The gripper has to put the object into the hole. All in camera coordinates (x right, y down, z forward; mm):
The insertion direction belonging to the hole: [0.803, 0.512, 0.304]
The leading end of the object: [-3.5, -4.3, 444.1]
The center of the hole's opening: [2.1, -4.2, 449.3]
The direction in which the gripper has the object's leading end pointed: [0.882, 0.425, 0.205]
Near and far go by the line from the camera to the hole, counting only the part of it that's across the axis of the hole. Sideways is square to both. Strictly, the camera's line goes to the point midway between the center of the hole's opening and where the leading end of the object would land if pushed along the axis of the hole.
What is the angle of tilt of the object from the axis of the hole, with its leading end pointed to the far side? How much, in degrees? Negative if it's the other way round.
-6
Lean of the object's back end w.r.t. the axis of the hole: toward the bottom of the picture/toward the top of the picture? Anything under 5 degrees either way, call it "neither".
down
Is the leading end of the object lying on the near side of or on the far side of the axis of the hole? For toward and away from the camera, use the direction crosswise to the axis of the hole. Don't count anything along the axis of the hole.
near side
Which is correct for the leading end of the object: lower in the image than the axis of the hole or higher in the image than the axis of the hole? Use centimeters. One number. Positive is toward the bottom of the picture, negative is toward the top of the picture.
0.29
